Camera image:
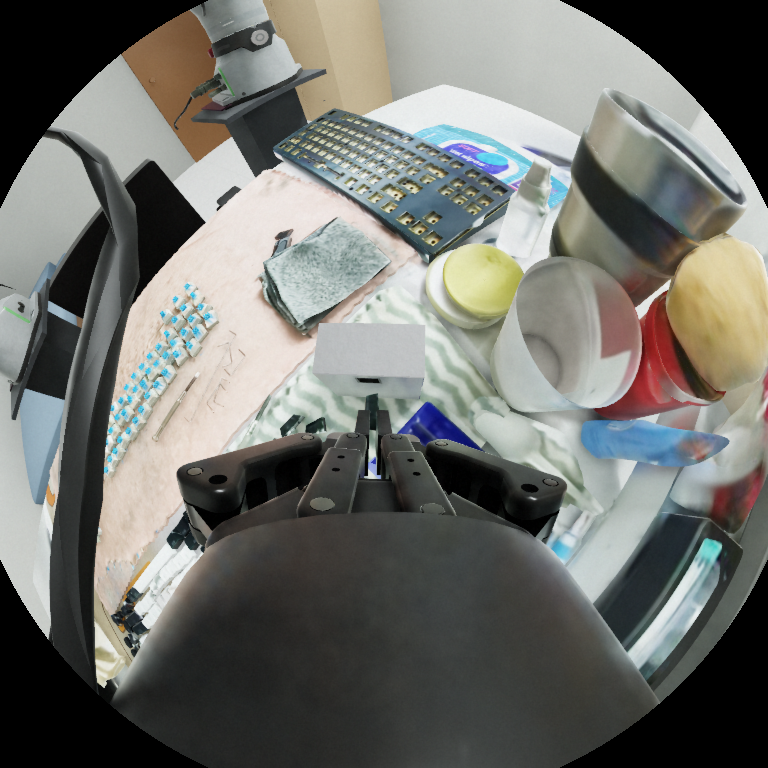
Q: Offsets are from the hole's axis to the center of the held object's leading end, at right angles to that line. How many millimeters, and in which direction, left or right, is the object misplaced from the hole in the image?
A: 3.6 mm, right
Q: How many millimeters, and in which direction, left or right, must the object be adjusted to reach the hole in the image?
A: 3.6 mm, left
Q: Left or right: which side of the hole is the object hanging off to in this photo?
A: right
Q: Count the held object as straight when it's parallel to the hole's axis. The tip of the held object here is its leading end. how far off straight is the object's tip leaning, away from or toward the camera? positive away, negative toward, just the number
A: +14°
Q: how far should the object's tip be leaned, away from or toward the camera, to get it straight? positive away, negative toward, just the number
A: -14°
